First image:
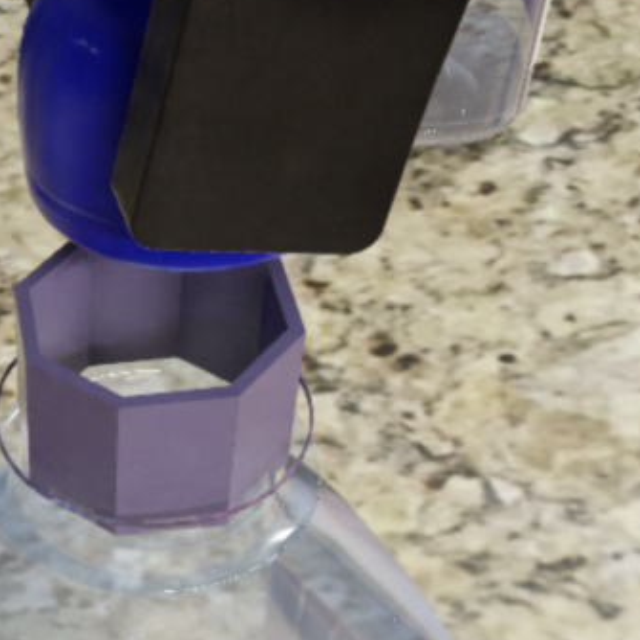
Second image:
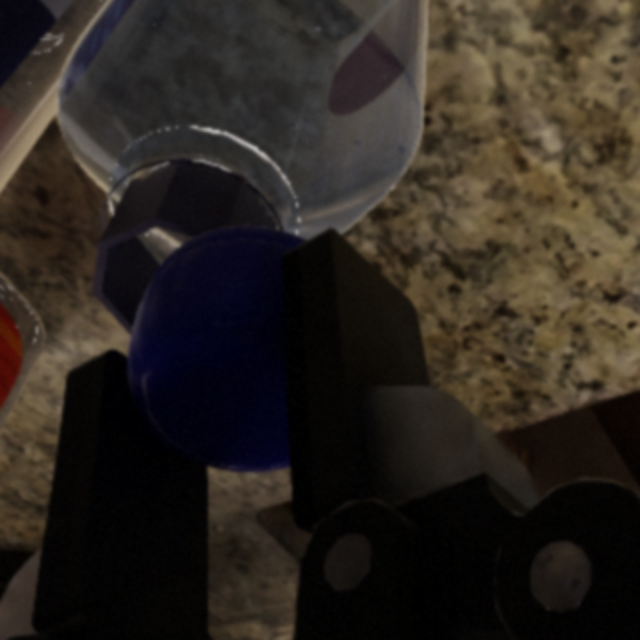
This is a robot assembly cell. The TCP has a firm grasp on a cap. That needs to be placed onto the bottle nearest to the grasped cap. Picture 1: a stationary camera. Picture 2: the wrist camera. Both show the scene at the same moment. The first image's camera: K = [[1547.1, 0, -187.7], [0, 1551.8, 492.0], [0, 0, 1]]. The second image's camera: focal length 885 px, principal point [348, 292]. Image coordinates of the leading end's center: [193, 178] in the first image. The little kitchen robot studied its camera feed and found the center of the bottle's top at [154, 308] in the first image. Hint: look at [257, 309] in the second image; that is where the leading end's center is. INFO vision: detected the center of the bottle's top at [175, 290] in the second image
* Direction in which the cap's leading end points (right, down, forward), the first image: [0.15, 0.71, 0.68]
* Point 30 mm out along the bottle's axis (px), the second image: [119, 440]
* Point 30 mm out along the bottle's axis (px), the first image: [167, 12]

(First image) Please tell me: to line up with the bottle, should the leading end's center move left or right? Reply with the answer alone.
Left

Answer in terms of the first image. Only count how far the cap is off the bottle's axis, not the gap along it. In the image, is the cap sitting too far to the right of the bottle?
Yes
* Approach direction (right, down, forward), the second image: [0.09, -0.64, 0.77]
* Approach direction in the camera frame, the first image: [0.13, 0.67, 0.73]
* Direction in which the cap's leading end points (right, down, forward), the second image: [0.04, -0.60, 0.80]
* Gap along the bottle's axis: 0.0046 m
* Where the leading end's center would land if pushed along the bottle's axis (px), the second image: [262, 289]
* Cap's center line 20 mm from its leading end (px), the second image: [237, 405]

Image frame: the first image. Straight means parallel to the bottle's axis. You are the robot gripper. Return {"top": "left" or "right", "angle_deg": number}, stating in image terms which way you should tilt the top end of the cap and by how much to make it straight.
{"top": "right", "angle_deg": 2}

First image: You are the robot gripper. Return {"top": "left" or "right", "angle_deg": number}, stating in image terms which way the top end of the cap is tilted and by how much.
{"top": "left", "angle_deg": 2}

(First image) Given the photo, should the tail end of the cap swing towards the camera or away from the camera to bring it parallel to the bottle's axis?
Towards

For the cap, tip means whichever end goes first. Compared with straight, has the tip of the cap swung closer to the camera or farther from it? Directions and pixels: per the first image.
closer
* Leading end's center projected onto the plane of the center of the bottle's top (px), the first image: [191, 218]

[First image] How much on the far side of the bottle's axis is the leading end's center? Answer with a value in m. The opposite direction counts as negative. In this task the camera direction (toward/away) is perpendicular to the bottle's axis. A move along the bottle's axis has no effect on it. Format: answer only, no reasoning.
0.0132

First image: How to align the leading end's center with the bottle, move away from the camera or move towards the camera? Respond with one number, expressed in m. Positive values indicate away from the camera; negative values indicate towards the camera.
-0.0132
